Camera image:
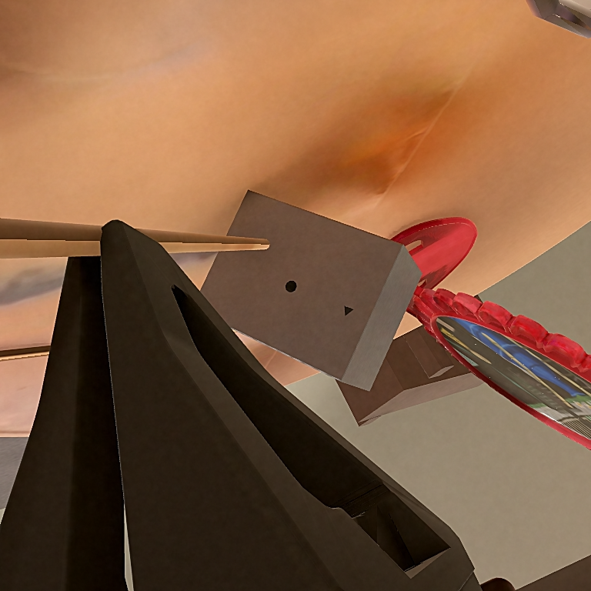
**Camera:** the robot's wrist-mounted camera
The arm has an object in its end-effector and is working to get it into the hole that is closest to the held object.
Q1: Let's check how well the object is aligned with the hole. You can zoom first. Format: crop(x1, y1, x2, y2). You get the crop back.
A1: crop(200, 180, 330, 310)
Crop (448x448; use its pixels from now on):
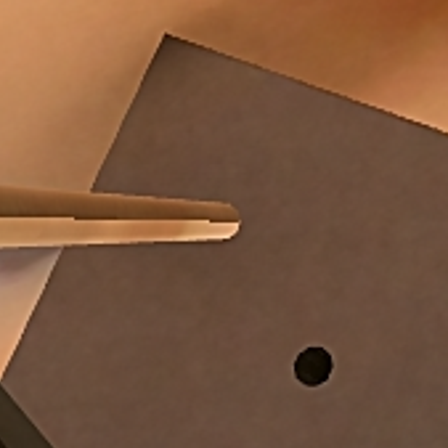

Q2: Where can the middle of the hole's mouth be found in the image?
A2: (313,366)

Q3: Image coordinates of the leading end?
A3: (222,220)

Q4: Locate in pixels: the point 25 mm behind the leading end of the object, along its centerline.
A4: (162,219)

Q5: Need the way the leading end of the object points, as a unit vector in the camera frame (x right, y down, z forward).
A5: [0.18, -0.08, 0.98]

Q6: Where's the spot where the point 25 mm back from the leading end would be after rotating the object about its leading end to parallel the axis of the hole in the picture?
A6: (118,142)

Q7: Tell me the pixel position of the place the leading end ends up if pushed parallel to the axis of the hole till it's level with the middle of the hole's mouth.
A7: (329,301)

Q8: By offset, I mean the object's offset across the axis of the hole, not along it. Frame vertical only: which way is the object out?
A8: Toward the top

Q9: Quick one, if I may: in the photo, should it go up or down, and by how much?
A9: Down, 8 mm

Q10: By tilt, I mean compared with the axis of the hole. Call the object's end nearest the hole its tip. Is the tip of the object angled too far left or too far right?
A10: Too far left

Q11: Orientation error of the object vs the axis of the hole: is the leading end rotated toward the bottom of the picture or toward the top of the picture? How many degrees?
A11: 18° up
